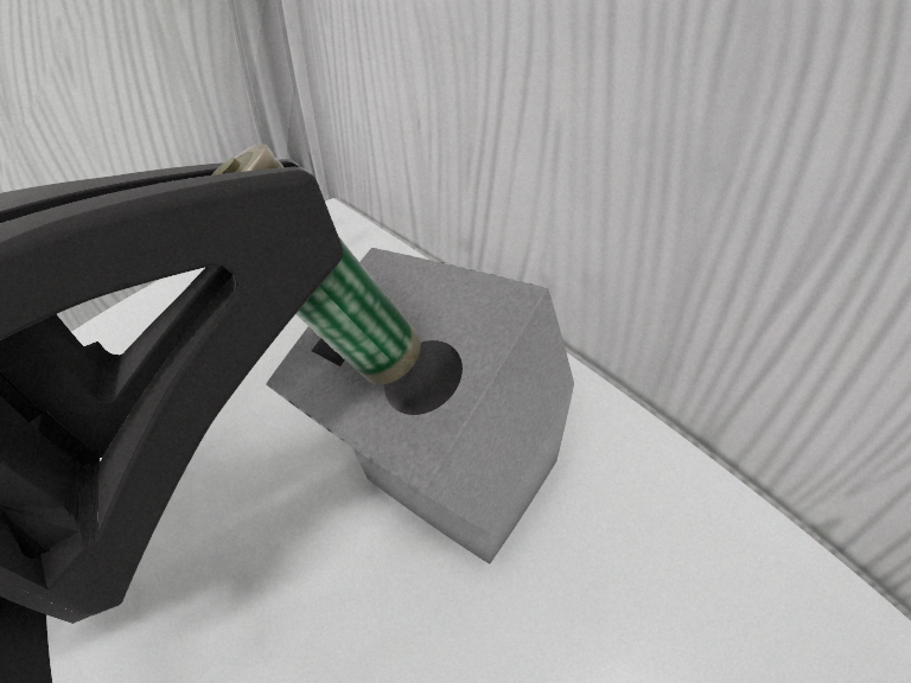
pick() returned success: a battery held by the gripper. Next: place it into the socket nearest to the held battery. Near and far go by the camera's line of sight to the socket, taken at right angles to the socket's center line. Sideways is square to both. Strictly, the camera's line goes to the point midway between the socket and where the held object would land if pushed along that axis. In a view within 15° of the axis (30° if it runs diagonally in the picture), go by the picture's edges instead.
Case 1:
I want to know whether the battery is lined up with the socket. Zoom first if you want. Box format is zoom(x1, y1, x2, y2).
zoom(270, 230, 510, 470)
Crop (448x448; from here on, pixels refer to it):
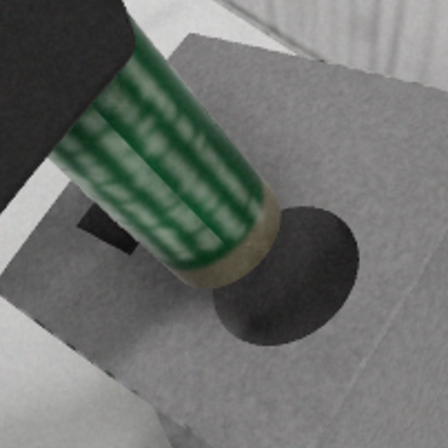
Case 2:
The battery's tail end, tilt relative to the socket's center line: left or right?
Left
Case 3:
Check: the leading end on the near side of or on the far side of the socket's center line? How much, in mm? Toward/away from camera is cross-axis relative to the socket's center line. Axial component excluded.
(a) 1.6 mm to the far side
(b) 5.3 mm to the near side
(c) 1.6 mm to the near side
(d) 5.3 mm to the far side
d
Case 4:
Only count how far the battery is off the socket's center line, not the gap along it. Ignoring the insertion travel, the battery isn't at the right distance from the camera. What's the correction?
Bring it closer to the camera.
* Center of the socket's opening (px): (283, 273)
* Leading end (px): (227, 235)
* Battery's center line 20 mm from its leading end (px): (123, 126)
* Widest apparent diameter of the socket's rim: 159 px
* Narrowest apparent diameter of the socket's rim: 123 px
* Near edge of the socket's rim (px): (327, 322)
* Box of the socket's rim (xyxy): [212, 206, 358, 345]
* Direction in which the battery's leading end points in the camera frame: [0.39, 0.53, 0.75]
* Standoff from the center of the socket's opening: 4.7 mm
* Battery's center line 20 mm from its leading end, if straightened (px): (130, 122)
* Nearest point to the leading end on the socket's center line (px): (265, 251)
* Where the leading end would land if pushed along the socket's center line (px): (246, 257)
